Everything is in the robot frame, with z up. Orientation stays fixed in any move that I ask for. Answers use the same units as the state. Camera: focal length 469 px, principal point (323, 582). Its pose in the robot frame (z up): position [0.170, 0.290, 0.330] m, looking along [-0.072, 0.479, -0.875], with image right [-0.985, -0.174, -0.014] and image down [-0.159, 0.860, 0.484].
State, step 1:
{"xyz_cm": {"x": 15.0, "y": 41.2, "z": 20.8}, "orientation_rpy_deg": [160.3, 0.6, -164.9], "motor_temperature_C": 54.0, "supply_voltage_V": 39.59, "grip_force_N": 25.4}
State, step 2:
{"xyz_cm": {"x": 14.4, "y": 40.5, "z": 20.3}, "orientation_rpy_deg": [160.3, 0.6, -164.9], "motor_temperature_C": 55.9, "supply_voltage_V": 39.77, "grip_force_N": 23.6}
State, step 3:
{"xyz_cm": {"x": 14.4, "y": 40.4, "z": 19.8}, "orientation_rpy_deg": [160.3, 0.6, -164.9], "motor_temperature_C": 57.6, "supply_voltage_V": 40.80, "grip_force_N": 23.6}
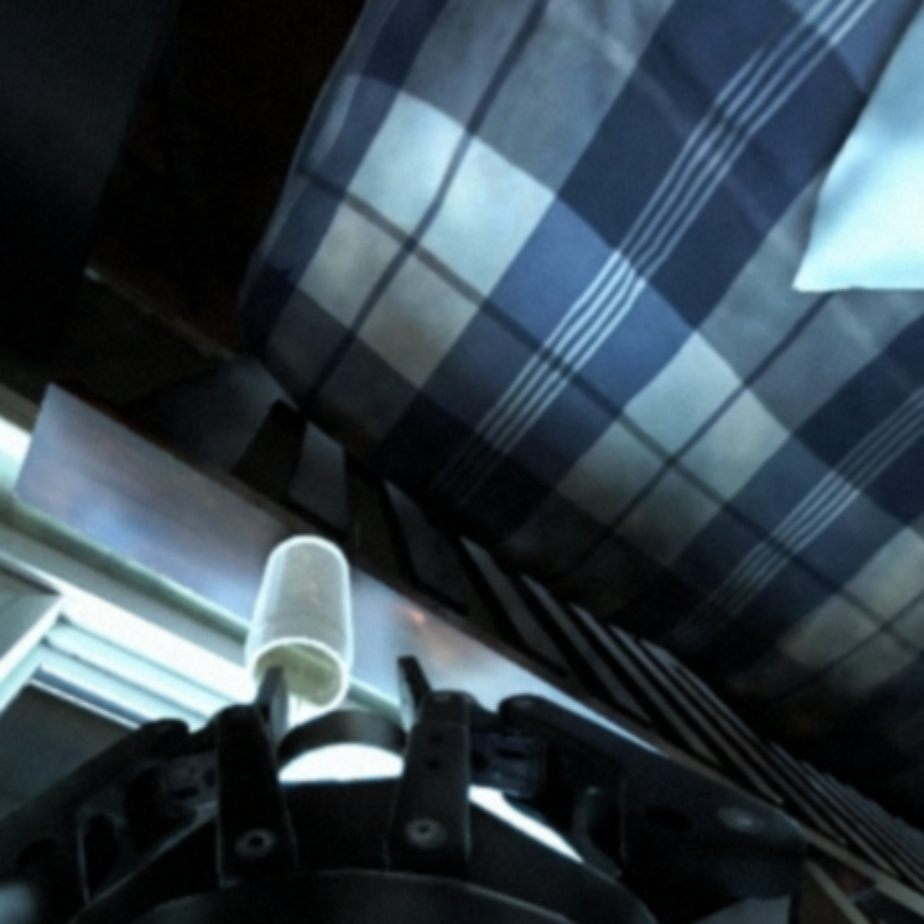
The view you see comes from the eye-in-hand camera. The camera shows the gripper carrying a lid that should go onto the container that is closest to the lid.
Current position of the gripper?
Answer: {"x": 14.4, "y": 40.4, "z": 19.8}
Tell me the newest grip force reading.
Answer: 23.6 N
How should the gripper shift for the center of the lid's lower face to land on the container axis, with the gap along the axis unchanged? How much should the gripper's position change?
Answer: {"x": 1.8, "y": 0.0, "z": 0.0}
